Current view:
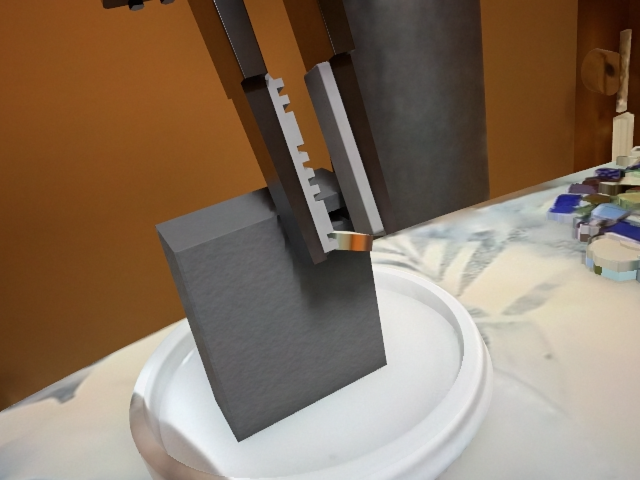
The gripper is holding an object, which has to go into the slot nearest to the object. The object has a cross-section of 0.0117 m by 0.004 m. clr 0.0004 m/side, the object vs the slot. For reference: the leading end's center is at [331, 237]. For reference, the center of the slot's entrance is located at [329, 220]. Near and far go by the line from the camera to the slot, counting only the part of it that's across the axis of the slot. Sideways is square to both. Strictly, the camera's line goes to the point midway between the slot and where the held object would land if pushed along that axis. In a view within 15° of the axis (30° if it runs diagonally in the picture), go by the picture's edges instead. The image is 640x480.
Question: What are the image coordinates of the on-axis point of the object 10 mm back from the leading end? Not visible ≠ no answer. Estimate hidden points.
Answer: [344, 240]

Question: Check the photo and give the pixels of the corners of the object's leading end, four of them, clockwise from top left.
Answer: [311, 229], [351, 231], [350, 246], [310, 243]

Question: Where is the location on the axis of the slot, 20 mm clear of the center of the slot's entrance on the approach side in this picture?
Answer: [368, 243]

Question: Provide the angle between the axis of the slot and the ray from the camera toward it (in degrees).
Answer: 34°

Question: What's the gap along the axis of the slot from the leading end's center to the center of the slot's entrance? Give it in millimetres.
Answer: 4.0 mm

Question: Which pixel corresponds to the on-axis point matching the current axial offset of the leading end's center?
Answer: [336, 224]

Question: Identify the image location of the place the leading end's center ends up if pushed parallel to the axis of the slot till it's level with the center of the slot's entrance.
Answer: [324, 233]

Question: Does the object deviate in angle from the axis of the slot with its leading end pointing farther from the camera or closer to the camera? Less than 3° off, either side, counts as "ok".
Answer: farther

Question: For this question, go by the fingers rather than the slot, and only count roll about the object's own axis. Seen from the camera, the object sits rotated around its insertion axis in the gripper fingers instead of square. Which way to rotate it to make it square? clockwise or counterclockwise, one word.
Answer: counterclockwise

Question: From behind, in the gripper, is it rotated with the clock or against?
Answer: with

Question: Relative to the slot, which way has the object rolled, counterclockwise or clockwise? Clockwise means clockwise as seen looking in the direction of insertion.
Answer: clockwise

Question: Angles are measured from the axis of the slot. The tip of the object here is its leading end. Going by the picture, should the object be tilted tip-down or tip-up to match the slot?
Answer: tip-up

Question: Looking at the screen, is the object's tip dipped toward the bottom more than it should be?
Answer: Yes

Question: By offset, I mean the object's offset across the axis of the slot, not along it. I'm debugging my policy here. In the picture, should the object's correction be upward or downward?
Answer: Upward

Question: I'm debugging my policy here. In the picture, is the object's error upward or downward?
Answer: Downward
